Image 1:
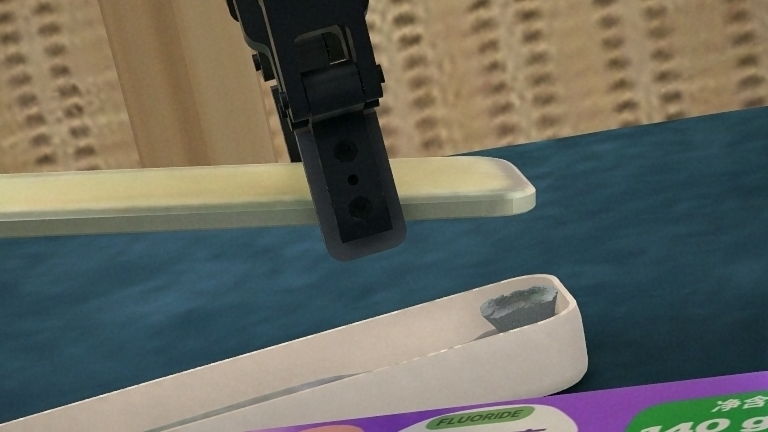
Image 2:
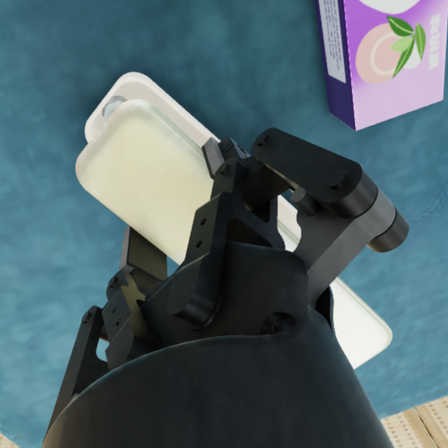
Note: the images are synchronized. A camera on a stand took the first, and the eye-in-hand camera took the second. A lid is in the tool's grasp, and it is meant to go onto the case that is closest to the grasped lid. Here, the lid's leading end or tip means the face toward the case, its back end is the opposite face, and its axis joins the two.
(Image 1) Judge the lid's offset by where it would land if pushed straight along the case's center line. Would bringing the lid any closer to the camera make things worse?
No
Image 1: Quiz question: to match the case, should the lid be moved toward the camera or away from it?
Toward it
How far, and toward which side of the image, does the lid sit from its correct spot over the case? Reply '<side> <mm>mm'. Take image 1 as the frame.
left 4mm
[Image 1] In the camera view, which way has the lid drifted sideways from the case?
To the left
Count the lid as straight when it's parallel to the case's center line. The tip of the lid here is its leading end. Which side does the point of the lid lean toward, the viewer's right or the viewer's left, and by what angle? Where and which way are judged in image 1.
The viewer's left, 14°
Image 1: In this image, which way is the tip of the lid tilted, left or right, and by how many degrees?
Left, 14 degrees
